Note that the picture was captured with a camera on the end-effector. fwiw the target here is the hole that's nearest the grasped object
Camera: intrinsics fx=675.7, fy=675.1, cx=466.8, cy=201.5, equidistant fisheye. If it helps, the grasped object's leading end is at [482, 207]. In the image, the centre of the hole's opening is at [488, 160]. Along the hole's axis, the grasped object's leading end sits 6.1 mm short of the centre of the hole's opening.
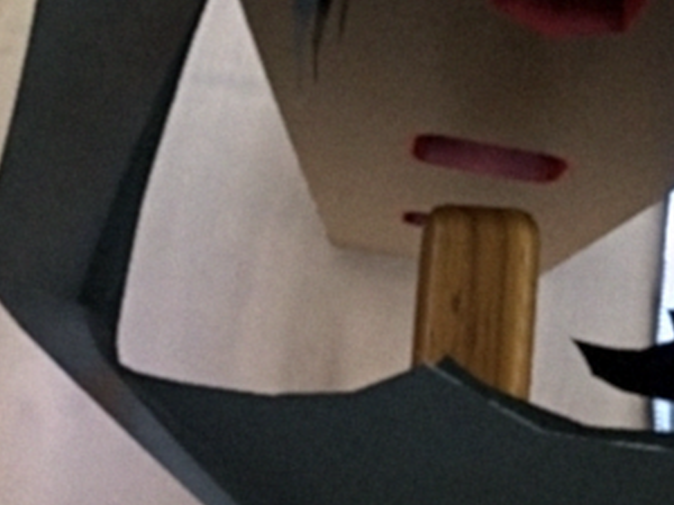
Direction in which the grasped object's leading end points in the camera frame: [0.07, -0.95, 0.30]
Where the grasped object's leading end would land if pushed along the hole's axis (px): [488, 170]

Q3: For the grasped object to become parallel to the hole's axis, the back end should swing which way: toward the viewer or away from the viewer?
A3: Away

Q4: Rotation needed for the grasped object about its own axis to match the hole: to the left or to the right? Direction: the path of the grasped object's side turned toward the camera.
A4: Right

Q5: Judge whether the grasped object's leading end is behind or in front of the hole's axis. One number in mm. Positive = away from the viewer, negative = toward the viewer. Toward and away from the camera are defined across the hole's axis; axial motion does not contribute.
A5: 4.8

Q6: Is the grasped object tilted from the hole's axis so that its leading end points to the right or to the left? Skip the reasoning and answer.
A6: Left
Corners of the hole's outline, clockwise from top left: [414, 129], [575, 159], [551, 186], [410, 161]

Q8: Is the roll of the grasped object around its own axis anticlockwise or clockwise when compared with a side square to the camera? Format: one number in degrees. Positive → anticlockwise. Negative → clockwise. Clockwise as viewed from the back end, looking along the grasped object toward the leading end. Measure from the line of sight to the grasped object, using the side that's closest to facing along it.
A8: 0
